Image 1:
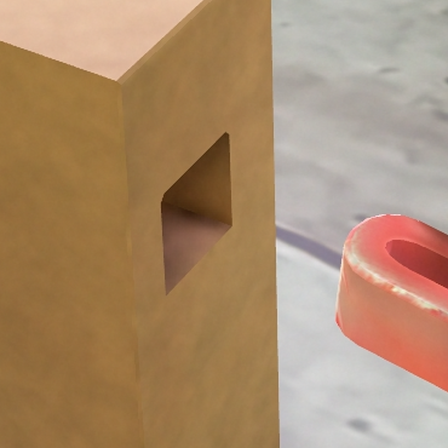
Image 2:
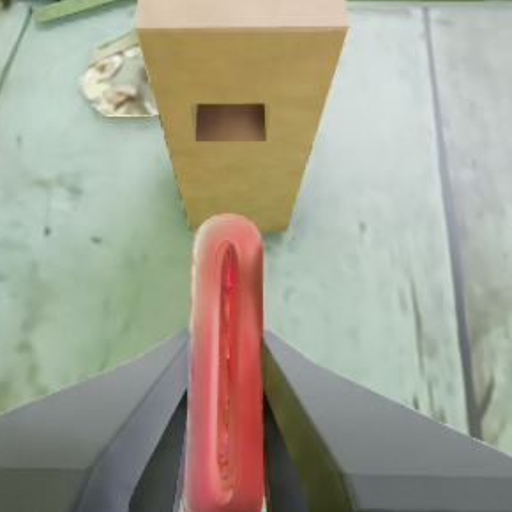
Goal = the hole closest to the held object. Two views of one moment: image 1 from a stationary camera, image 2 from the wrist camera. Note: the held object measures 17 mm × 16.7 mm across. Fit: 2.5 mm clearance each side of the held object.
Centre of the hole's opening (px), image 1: x=197, y=212
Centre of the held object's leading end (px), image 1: x=347, y=260
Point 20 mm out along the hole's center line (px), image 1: x=298, y=248
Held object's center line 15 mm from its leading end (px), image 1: x=424, y=299
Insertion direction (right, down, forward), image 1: [-0.88, -0.32, 0.36]
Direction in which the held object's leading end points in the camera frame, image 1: [-0.85, -0.44, 0.28]
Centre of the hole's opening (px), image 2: x=230, y=123
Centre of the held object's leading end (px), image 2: x=230, y=219
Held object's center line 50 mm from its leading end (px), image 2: x=225, y=442
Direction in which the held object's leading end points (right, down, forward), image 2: [0.02, -0.94, 0.35]
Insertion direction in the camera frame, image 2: [0.00, -0.88, 0.48]
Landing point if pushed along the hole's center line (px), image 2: x=229, y=120
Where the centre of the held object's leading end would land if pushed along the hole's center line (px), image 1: x=196, y=205

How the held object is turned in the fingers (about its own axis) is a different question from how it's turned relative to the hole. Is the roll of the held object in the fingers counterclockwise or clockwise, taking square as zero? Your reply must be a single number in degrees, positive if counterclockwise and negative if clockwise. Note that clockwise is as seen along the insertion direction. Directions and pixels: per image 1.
3.6

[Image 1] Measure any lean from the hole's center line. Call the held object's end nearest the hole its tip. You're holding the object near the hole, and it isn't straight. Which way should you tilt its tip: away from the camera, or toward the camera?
away

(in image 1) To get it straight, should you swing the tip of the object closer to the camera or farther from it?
farther

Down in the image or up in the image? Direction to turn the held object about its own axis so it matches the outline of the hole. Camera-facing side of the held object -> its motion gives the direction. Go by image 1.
Up

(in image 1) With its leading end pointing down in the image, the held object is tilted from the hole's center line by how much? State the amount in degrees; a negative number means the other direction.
-6.8

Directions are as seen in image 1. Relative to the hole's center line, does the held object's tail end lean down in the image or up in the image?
Down

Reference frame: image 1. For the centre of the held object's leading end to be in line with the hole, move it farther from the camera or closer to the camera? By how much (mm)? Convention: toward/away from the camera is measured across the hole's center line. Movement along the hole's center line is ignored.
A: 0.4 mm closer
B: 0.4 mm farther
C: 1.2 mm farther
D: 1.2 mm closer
C

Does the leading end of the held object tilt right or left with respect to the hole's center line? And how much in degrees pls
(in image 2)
Right, 1.2°

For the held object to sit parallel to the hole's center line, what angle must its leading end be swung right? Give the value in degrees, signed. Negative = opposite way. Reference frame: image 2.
-1.2
